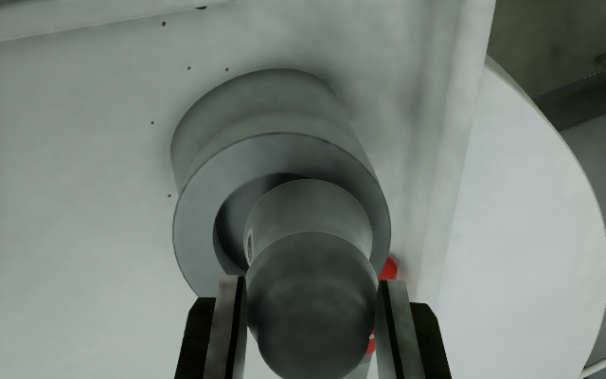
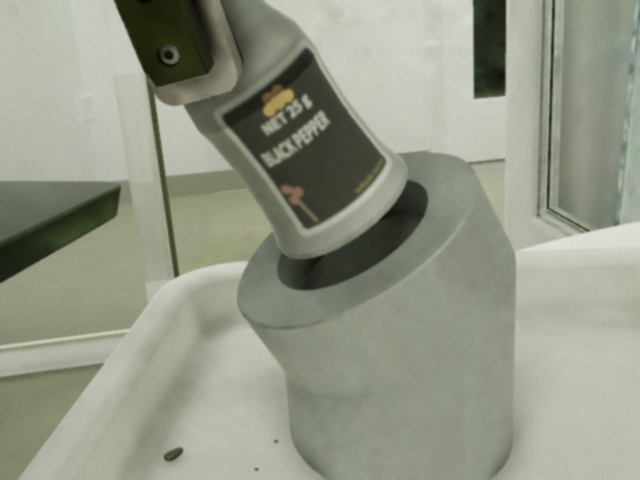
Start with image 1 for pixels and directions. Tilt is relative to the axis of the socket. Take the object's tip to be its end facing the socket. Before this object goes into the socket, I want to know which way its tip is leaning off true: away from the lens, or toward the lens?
Away from the lens
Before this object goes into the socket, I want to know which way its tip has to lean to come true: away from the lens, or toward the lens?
Toward the lens
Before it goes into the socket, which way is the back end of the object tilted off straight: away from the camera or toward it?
The back end is tilted 4° toward the camera.
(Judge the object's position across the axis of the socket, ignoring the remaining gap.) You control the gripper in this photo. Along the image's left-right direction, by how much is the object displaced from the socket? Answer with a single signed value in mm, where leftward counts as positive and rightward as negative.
-9 mm
